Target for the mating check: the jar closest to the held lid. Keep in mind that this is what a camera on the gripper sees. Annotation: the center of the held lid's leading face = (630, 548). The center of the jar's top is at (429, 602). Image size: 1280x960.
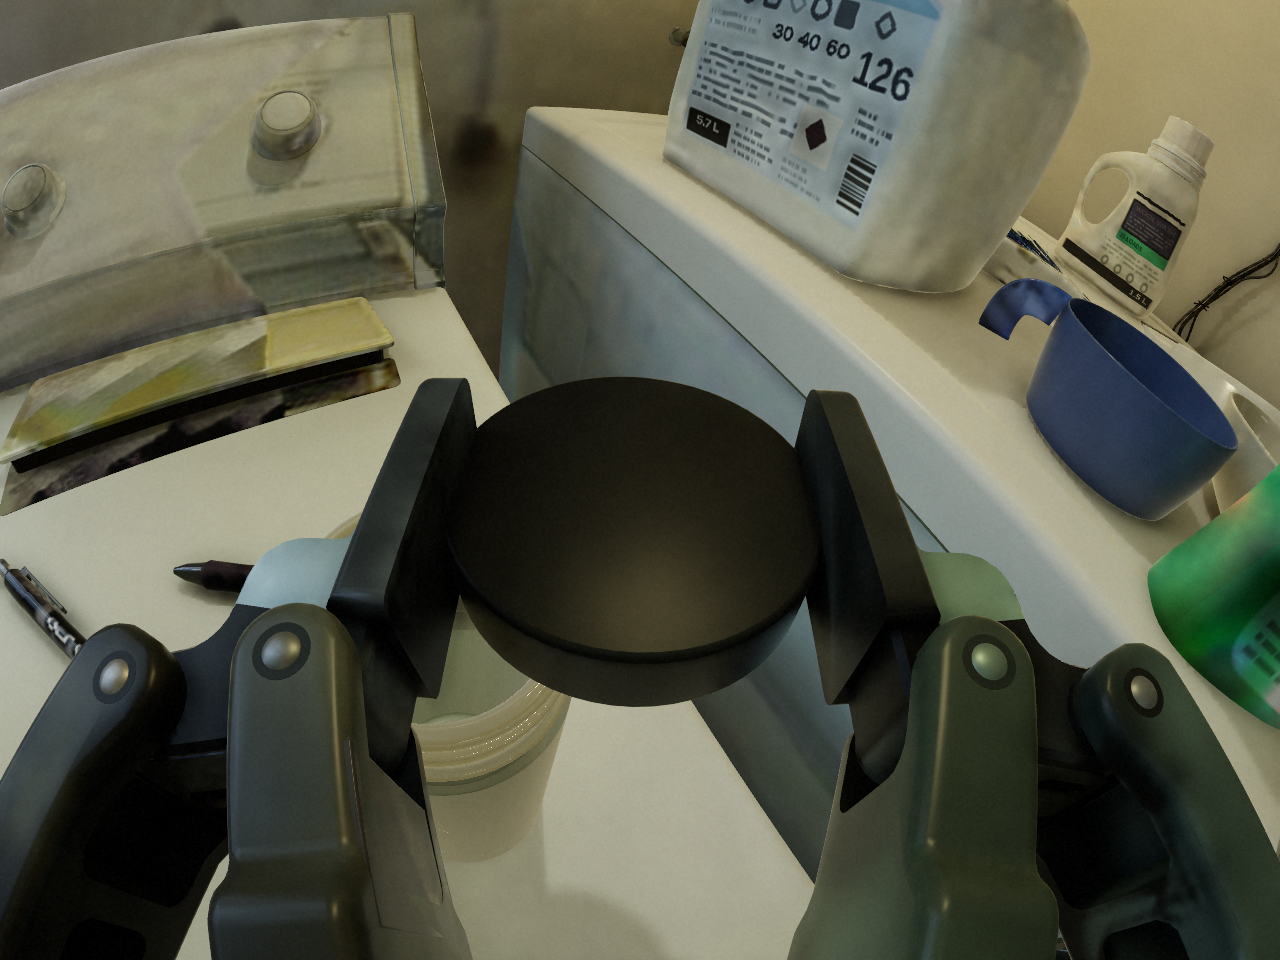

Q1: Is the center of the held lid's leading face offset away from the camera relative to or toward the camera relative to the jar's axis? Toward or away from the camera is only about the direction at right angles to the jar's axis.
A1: Away
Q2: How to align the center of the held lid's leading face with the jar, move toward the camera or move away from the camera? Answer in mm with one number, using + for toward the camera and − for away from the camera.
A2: 8.5
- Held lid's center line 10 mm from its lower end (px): (633, 502)
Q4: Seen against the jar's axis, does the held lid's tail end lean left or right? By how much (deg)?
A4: Left, 8 degrees
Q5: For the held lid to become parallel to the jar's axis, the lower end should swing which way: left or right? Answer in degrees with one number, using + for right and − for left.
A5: -8
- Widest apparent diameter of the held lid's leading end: 346 px
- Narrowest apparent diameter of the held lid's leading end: 272 px
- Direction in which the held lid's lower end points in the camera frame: [-0.06, 0.70, 0.71]
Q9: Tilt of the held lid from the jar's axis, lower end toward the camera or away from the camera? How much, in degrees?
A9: 0 degrees
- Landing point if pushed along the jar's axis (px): (621, 575)
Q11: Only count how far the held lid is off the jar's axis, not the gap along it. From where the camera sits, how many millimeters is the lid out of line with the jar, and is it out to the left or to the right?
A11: 28.4 mm, to the right
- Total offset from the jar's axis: 29.7 mm
